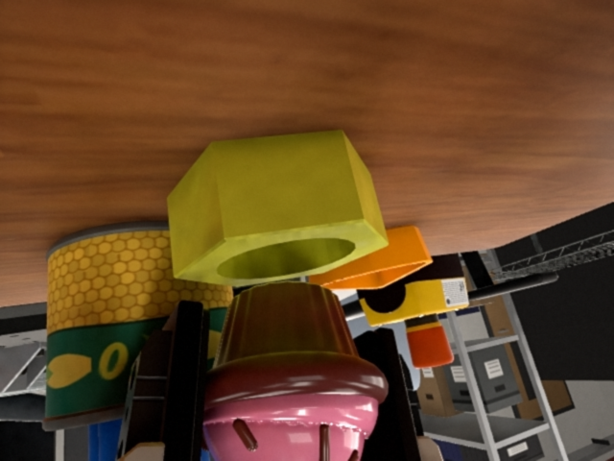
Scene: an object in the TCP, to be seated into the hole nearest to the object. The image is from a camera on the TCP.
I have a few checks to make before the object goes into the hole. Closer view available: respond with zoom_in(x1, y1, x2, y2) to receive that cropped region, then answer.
zoom_in(140, 101, 500, 461)
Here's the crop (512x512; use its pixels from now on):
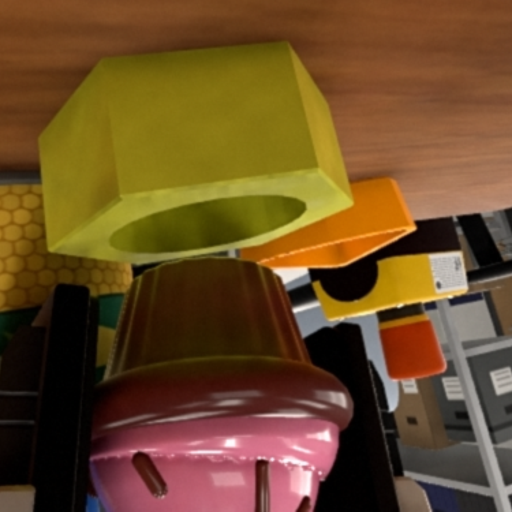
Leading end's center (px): x=205, y=289
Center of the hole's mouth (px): x=209, y=228
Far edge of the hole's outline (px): x=211, y=247
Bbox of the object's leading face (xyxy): [125, 254, 283, 317]
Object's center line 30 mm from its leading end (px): x=212, y=444
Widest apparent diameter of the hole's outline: 201 px
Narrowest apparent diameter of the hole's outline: 47 px
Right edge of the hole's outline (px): x=306, y=210
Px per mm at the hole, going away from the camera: 1.1
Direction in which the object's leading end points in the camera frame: [-0.08, -0.83, 0.55]
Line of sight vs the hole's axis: 77°
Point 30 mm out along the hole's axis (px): x=236, y=382
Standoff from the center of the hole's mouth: 10.9 mm
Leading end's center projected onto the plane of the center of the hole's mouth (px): x=197, y=239
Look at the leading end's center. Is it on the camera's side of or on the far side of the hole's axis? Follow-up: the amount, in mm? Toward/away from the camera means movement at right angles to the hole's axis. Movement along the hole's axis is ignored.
Far side, 8.7 mm
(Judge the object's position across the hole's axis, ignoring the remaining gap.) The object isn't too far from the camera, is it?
Yes, it is.
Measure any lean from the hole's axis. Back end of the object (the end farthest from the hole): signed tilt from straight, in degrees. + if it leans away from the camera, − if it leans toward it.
-16°
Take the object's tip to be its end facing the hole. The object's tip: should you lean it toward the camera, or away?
toward
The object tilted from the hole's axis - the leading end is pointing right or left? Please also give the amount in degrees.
Right, 6°
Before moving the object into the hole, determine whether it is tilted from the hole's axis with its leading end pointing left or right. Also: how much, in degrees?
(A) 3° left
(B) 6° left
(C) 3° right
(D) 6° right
D
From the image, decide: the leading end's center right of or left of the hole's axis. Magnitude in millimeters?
Left, 2.9 mm
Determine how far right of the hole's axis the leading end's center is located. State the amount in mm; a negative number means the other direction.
-2.9
